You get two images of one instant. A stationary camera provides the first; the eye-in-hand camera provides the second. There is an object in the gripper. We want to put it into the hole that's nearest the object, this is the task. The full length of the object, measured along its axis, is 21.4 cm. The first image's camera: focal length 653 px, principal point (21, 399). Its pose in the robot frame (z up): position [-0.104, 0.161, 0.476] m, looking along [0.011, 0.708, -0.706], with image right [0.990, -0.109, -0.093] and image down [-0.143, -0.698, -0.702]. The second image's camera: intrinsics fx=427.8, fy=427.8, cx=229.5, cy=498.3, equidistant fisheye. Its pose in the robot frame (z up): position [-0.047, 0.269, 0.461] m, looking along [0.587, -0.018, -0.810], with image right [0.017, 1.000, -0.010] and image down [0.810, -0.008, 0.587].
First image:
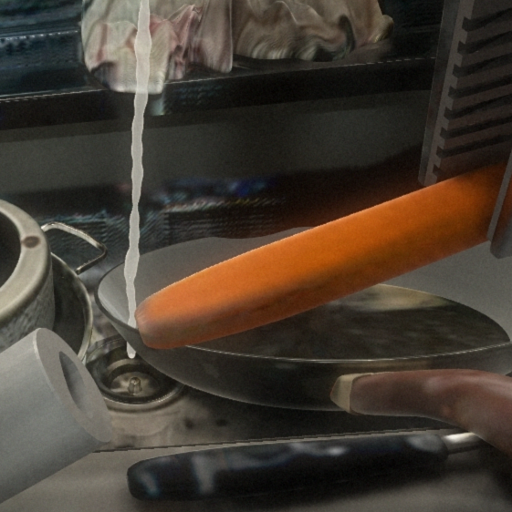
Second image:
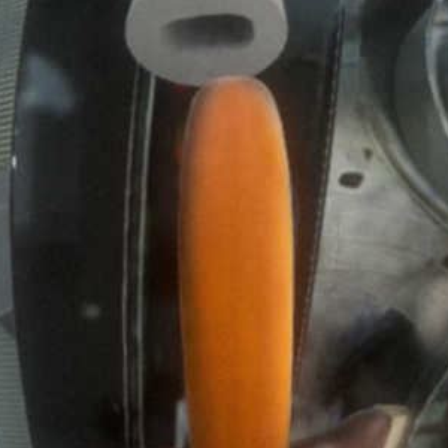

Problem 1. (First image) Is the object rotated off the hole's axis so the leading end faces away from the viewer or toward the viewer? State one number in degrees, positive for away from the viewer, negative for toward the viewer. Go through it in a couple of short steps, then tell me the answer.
If it were straight, the object would be seen about 80° from end-on
It's seen about 92° from end-on
Its rear end leans 92 - 80 = 12° away from the viewer, so its leading end points toward the viewer
Answer: -12

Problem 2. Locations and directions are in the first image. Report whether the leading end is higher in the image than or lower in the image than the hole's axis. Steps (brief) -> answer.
Leading end at (138, 329), hole at (75, 383)
Gap along the axis ≈ 17.5 mm
Pushed straight in, it lands at (73, 370)
Its miss has a component of 12.8 px toward the top of the picture
Scale that way ≈ 4.45 px/mm
Offset = 12.8 / 4.45 = 2.9 mm
Answer: higher

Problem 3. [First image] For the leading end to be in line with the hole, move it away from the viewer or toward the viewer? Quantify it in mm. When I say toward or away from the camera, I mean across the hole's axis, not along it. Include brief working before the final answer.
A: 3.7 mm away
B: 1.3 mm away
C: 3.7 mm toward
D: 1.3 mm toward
The first image: leading end at (138, 329), hole at (75, 383)
The second image: leading end at (232, 83), hole at (206, 35)
Let g be the gap along the axis, d the offset away from the first image's camera, and s the offset downward in the first image
s ≈ -2.9 mm
In the first image it looks 17.8 mm out along the axis: 0.96 g + 0.29 d = 17.8
In the second image it looks 4.7 mm across the axis (right is positive): 0.81 d - 0.59 s = 4.7
Solving: g = 17.4 mm, d = 3.7 mm
Answer: C

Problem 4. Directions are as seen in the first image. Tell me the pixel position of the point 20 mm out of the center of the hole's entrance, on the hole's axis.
(153, 336)

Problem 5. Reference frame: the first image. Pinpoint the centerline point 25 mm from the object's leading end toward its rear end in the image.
(252, 287)

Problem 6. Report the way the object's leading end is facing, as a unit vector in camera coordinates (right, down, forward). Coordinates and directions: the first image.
[-0.93, 0.33, 0.17]

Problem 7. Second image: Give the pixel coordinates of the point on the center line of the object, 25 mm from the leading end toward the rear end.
(236, 209)

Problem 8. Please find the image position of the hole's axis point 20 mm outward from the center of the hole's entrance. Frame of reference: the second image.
(203, 92)

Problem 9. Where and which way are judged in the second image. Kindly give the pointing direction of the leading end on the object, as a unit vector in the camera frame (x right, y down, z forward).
[-0.02, -0.94, -0.34]

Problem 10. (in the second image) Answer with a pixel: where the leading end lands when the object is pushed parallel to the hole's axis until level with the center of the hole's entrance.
(231, 35)
